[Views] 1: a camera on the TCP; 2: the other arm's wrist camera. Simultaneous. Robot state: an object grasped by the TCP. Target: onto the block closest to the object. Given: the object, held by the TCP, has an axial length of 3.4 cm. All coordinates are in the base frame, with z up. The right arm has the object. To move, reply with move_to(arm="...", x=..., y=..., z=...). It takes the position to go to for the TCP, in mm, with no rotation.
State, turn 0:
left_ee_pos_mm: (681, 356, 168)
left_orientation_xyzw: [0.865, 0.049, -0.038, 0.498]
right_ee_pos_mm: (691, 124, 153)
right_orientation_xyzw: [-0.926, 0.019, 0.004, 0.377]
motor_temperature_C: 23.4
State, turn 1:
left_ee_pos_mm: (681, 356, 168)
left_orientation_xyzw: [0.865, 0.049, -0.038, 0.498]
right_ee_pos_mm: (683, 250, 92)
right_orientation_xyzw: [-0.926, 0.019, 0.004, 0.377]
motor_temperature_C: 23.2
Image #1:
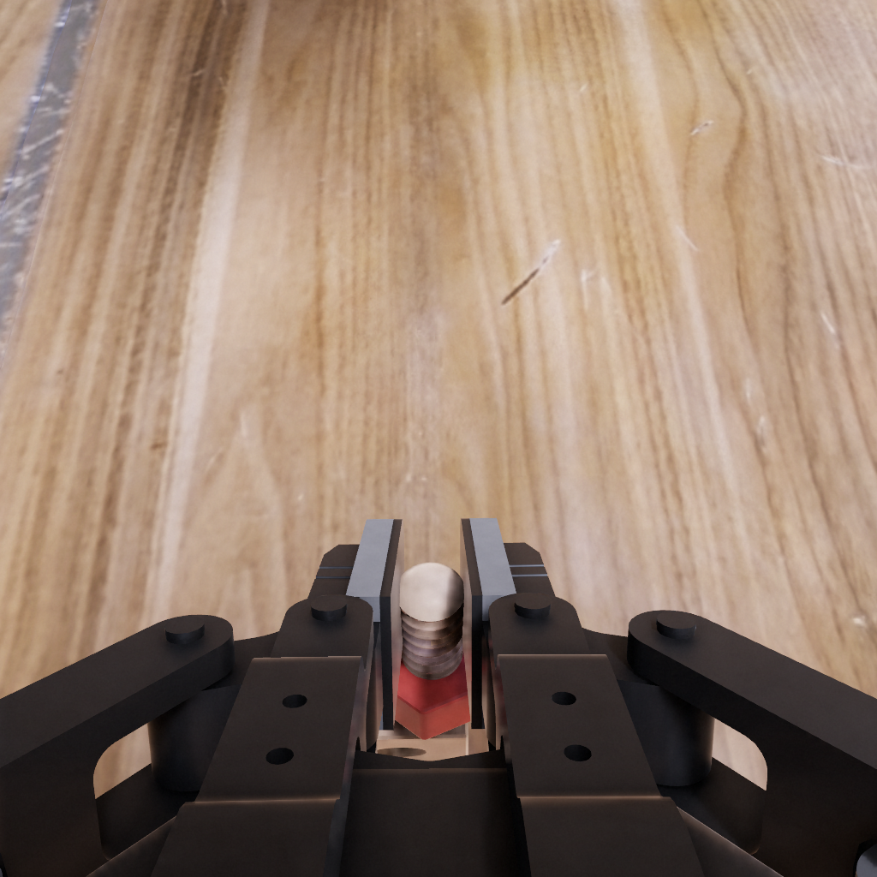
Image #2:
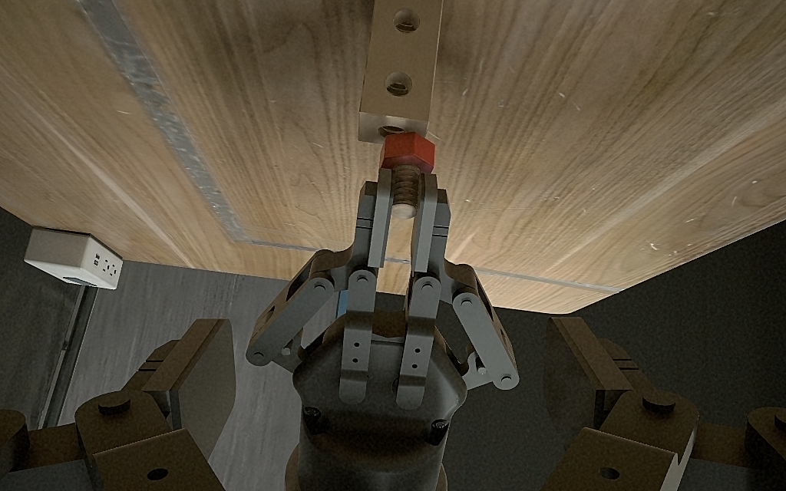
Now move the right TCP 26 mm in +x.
move_to(arm="right", x=709, y=250, z=92)
